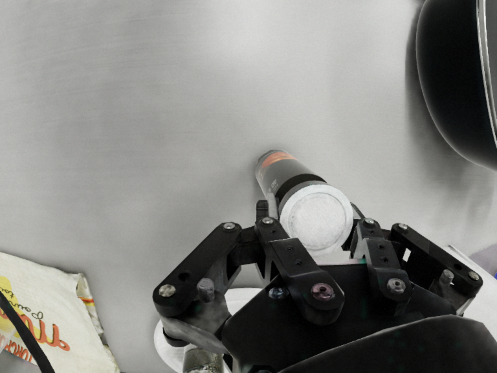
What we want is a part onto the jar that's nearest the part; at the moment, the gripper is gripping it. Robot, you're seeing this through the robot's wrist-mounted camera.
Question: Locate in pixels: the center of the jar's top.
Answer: (303, 204)
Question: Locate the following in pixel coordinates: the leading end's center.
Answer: (312, 215)
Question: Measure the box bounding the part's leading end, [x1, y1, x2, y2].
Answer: [277, 180, 345, 248]
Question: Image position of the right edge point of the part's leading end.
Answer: (345, 214)
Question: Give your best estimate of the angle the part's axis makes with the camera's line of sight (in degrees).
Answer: 21.2°
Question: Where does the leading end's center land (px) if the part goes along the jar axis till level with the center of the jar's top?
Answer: (303, 204)
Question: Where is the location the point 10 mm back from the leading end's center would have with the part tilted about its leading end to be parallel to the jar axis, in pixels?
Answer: (318, 223)
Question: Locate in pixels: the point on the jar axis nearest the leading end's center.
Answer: (313, 216)
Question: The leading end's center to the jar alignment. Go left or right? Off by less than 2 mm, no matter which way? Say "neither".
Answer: neither
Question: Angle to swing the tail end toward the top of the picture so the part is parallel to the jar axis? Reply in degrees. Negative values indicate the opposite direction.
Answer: -7.9
